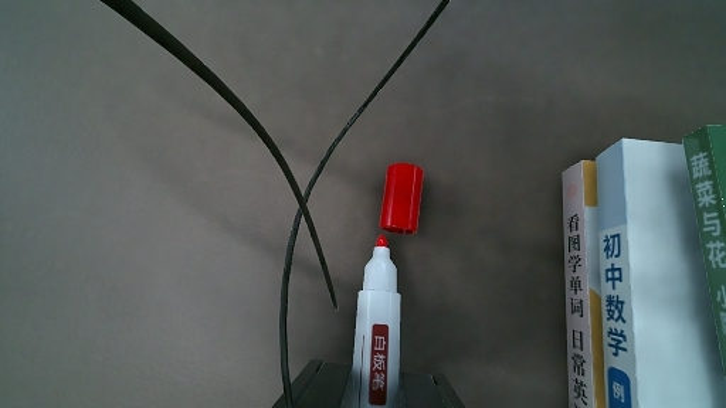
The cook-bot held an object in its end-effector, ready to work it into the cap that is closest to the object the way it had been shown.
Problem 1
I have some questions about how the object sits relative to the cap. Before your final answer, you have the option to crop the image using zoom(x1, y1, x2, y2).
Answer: zoom(320, 160, 470, 310)
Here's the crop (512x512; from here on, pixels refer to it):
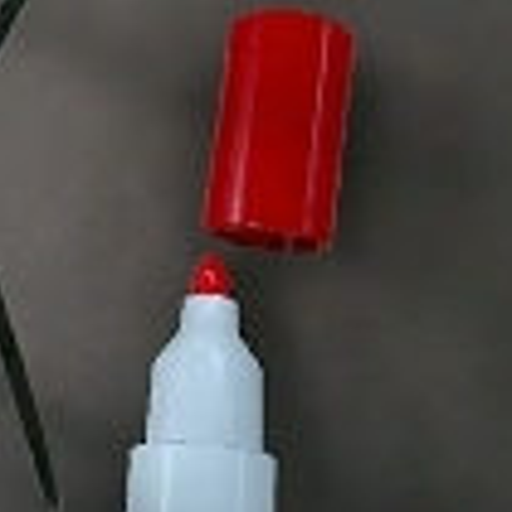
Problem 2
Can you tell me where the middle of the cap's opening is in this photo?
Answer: (265, 240)
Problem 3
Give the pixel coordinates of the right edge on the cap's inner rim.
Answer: (319, 247)
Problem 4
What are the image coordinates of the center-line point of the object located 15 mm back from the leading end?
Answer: (206, 375)
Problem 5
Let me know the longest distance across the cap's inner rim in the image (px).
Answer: 107
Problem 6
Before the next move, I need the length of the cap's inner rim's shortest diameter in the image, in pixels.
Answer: 17
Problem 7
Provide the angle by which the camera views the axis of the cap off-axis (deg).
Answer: 81
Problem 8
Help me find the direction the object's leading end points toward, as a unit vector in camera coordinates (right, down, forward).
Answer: [0.07, -0.91, 0.42]
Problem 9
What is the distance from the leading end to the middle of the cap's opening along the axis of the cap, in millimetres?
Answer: 3.6
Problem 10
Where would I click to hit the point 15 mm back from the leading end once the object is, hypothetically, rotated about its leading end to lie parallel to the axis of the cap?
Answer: (195, 377)
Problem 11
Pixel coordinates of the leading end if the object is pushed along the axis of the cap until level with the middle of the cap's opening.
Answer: (216, 228)
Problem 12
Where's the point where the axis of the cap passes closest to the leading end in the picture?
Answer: (262, 267)
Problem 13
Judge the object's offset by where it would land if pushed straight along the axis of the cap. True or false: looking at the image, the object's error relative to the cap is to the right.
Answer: False
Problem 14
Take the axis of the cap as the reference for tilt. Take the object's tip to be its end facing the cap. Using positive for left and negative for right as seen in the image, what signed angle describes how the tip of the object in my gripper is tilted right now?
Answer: 5°
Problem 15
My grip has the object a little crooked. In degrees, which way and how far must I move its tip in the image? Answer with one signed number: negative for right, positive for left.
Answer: -5°
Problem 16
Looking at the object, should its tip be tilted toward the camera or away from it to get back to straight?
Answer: toward
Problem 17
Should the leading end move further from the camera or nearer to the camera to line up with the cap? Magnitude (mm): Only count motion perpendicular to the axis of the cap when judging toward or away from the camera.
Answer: Can't tell exactly from this view: somewhere between 2.0 mm nearer and 14.0 mm further. A closer look or another angle would help.
